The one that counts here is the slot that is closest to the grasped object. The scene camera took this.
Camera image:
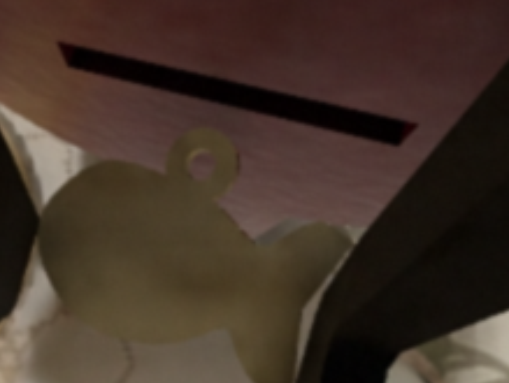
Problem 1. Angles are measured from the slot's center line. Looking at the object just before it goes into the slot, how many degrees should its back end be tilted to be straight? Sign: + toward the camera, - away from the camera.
+14°

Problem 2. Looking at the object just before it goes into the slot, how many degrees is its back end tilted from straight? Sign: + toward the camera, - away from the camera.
-14°

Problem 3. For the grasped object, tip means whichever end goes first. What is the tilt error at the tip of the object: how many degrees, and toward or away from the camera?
14° toward the camera
